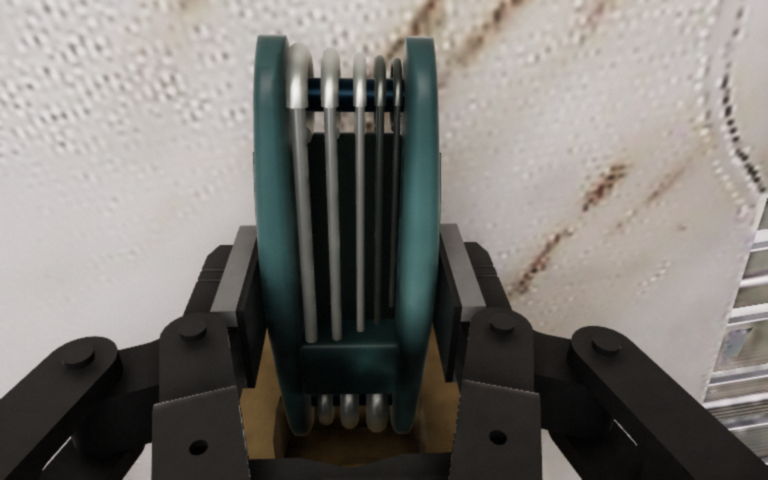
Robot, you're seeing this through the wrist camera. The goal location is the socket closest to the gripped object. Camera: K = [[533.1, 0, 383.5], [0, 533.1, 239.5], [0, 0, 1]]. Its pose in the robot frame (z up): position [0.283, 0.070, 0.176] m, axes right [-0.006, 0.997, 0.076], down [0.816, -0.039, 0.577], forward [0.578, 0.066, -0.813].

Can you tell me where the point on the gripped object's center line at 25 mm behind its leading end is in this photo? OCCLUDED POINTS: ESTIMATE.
[351, 359]
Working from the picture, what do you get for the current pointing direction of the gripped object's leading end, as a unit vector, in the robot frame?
[1.00, -0.02, 0.06]
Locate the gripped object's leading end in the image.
[352, 419]
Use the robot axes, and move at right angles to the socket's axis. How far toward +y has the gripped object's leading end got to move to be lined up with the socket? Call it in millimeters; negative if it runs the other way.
-0.6
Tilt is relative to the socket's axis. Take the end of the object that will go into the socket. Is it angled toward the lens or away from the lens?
Toward the lens
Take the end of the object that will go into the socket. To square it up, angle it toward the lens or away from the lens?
Away from the lens
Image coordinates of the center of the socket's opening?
[350, 420]
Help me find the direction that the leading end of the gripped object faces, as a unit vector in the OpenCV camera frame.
[-0.02, 0.85, 0.52]
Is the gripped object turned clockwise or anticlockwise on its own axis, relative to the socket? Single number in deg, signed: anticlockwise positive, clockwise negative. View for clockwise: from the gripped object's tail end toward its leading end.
-2
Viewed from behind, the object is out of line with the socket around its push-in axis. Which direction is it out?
Clockwise
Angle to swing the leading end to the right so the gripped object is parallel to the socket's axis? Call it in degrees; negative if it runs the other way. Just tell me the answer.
+1
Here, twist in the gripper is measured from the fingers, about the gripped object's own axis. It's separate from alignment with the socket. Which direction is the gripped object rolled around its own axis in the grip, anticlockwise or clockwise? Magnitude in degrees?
Clockwise, 1 degree
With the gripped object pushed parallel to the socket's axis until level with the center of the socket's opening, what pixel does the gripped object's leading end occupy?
[352, 420]
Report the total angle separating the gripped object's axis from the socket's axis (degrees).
4 degrees
